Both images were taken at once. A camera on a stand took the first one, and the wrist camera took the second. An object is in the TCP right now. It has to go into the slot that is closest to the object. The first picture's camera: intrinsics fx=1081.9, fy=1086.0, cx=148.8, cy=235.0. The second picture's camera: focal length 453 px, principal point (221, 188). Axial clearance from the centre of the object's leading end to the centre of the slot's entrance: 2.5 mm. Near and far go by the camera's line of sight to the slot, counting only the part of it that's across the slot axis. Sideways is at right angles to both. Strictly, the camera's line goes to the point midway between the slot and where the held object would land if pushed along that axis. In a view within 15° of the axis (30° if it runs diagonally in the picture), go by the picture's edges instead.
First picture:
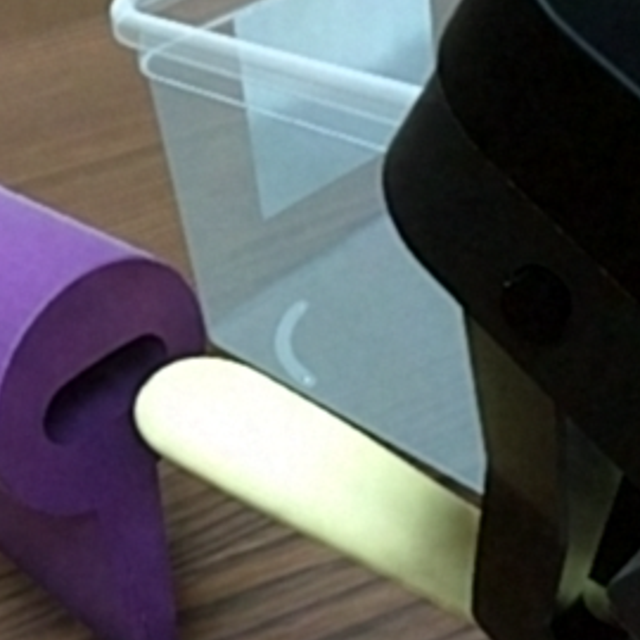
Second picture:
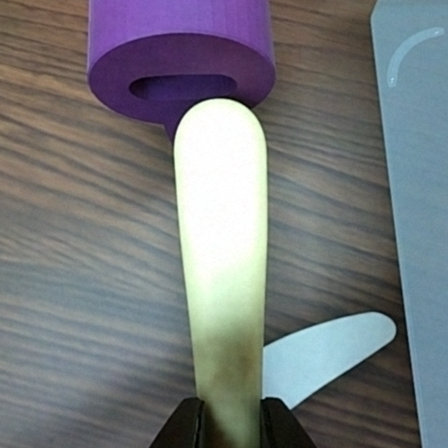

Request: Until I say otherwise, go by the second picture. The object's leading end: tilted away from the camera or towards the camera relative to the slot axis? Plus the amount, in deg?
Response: Away, 1 deg
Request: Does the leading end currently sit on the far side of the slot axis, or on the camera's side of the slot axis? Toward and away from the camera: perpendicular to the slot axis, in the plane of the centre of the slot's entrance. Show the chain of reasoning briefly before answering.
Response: The second picture: leading end at (217, 100), slot at (183, 87)
The first picture: leading end at (157, 383), slot at (107, 388)
Let g be the gap along the axis, d the offset away from the second picture's camera, and s the offset to the right in the second picture
s ≈ 8.5 mm
In the second picture it looks 3.4 mm out along the axis: 0.88 g + 0.48 d - 0.02 s = 3.4
In the first picture it looks -5.2 mm across the axis (down is positive): 0.59 d - 0.81 s = -5.2
Solving: g = 2.5 mm, d = 2.9 mm
Answer: Far side
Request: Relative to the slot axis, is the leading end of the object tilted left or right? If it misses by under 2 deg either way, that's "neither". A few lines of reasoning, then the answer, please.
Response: Leading end at (217, 100)
50 mm back along its center line: (227, 304)
If it were straight, that would be at (229, 304)
The difference has a component of 2.0 px left
At about 4.5 px/mm, that's 2.0 / 4.5 = 0.4 mm
Its tail end leans asin(0.4 / 50) = 0° that way
Answer: neither
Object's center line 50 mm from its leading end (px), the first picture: (398, 520)
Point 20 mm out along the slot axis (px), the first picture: (191, 439)
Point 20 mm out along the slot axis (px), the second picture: (185, 164)
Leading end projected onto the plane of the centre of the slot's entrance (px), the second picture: (217, 92)
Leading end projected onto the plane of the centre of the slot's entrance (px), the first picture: (148, 377)
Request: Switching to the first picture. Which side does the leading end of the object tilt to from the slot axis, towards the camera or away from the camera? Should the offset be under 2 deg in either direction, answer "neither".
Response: neither
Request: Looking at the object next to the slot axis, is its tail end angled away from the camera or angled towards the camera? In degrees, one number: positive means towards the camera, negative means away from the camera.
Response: 1
